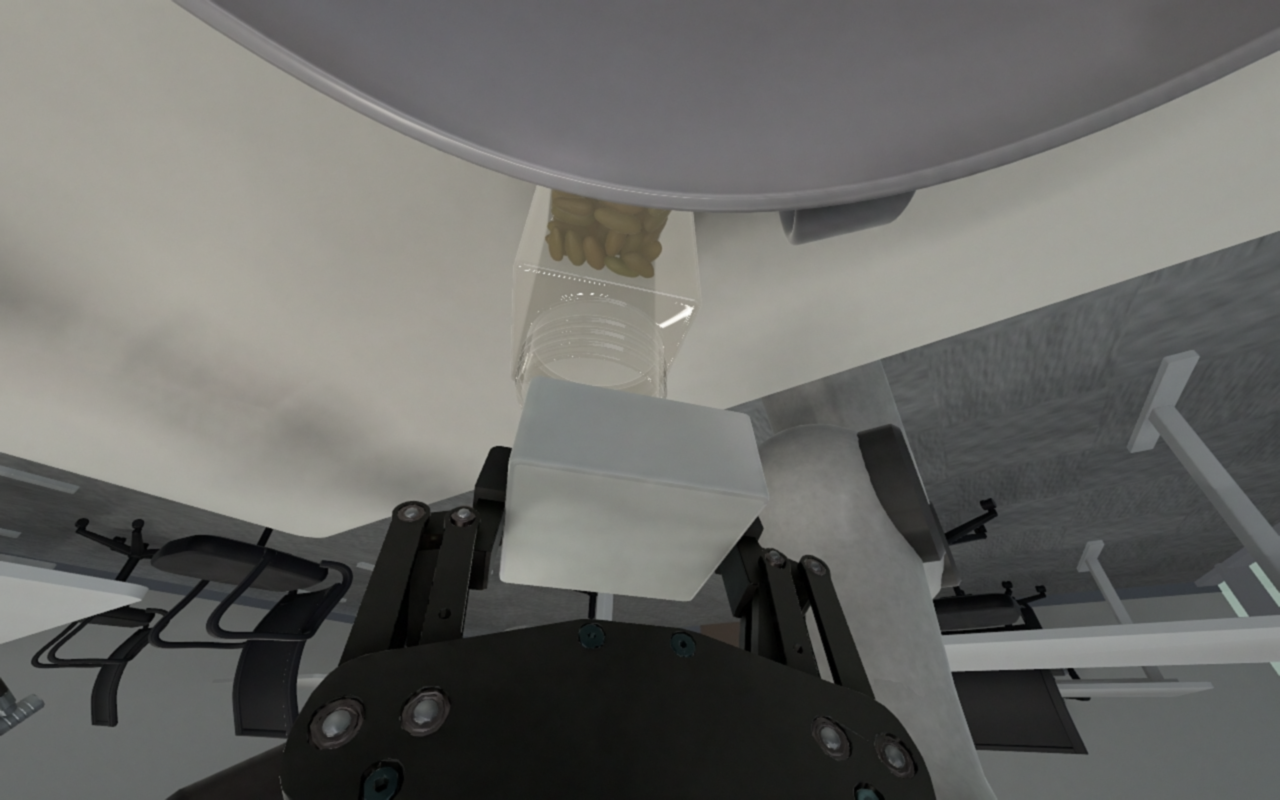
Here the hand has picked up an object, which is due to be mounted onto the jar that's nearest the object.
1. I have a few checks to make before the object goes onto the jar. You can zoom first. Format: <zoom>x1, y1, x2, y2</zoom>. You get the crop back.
<zoom>470, 220, 860, 610</zoom>
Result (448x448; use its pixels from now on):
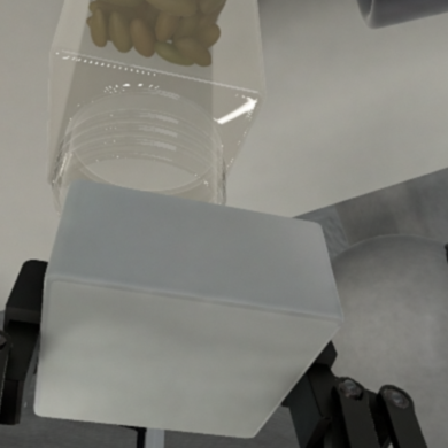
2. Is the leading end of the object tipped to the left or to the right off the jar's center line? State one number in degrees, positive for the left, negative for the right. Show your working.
Leading end at [174, 280]
20 mm back along its center line: [171, 350]
If it were straight, that would be at [170, 357]
The difference has a component of 0.2 px to the right
At about 4.37 px/mm, that's 0.2 / 4.37 = 0.0 mm
Its back end leans asin(0.0 / 20) = 0° that way
Final answer: 0
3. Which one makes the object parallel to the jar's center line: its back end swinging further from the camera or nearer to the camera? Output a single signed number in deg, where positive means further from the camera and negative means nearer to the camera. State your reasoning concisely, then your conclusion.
If it were straight, the object would be seen about 63° from end-on
It's seen about 52° from end-on
Its back end leans 63 - 52 = 11° nearer to the camera, so its leading end points further from the camera
Final answer: 11
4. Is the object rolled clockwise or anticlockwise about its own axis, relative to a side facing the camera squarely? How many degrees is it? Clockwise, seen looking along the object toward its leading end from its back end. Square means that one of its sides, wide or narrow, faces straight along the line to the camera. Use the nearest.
Clockwise, 11°
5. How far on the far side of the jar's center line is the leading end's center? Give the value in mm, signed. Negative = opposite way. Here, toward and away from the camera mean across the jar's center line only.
2.7
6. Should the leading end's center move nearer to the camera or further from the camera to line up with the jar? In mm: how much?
Nearer, 2.7 mm
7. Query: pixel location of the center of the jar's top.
[138, 210]
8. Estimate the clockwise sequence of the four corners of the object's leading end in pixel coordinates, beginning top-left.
[69, 176], [325, 223], [246, 353], [52, 326]
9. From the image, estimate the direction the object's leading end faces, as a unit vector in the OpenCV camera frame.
[0.00, -0.69, 0.72]
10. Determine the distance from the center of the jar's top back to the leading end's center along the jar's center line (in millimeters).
18.8 mm
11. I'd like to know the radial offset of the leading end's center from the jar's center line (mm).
11.0 mm
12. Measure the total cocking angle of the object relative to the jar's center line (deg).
11°
